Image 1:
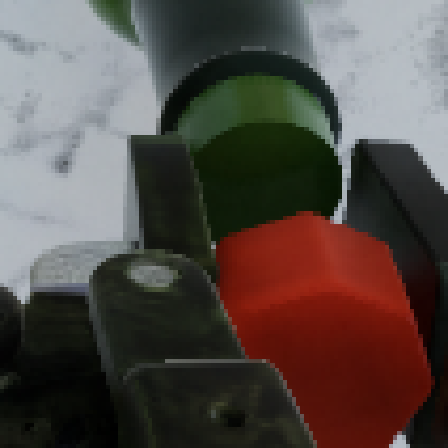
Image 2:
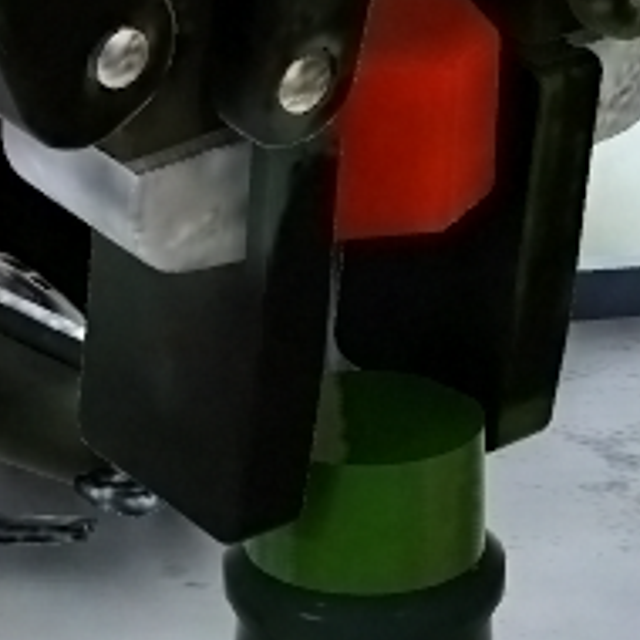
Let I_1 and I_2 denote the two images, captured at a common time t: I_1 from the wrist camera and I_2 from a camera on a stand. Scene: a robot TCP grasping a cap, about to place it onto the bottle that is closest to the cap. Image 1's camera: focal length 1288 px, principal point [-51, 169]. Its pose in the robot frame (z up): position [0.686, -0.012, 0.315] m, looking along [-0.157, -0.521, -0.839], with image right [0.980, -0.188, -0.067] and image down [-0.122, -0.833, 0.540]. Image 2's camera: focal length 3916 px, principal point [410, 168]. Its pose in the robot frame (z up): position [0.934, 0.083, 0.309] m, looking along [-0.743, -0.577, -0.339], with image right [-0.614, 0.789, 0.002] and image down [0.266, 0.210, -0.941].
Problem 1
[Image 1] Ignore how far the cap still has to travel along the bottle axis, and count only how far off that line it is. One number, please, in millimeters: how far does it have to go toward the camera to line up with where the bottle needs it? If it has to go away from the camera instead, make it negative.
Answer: +2.1 mm

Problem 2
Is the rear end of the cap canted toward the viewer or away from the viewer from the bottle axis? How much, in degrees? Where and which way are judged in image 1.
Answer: 5 degrees toward

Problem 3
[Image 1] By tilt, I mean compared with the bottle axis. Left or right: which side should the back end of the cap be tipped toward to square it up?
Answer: Left

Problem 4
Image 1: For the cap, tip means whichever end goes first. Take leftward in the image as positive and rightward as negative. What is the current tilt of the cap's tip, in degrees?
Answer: 2°

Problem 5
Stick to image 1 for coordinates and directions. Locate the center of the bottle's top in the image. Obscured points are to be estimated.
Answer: [262, 189]

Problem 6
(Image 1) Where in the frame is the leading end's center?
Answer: [293, 307]

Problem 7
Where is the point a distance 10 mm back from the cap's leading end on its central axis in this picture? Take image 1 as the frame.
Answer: [310, 360]

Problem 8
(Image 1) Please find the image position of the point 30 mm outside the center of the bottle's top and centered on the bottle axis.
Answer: [300, 347]

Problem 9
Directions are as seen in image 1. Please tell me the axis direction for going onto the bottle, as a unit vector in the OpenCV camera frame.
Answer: [0.07, -0.54, 0.84]

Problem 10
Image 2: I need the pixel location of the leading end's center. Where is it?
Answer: [342, 177]

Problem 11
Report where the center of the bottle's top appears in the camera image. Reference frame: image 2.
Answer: [366, 416]

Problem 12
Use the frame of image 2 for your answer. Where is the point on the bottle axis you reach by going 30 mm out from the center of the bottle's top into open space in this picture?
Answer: [365, 76]

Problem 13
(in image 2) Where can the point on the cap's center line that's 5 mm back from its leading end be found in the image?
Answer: [345, 122]

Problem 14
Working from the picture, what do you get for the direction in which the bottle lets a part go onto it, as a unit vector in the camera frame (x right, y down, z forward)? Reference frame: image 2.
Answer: [0.00, 0.94, 0.34]

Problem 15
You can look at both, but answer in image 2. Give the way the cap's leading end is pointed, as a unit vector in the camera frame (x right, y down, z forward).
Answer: [-0.07, 0.91, 0.41]

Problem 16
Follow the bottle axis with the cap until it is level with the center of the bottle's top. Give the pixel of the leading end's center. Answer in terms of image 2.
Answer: [343, 412]

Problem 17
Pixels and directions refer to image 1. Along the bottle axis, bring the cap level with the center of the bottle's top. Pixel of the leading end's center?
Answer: [267, 202]
